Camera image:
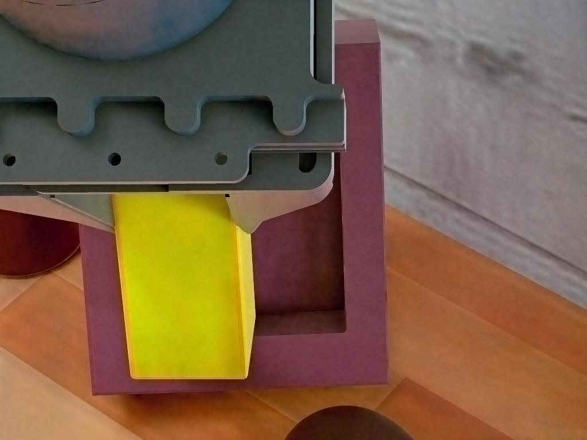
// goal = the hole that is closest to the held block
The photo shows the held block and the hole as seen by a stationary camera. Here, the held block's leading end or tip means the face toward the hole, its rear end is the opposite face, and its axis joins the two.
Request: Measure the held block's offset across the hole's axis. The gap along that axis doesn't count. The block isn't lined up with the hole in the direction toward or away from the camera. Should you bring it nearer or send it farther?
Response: Farther

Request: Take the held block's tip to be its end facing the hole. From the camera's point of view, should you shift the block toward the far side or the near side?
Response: The far side

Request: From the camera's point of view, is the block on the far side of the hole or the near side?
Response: The near side

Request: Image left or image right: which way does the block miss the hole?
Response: Image left

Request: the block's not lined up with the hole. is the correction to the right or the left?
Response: to the right

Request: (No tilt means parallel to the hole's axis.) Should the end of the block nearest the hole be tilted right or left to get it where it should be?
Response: left

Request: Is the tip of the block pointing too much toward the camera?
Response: Yes

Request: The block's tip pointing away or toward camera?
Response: toward

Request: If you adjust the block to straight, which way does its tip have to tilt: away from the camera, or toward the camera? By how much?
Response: Away from the camera, 14 degrees
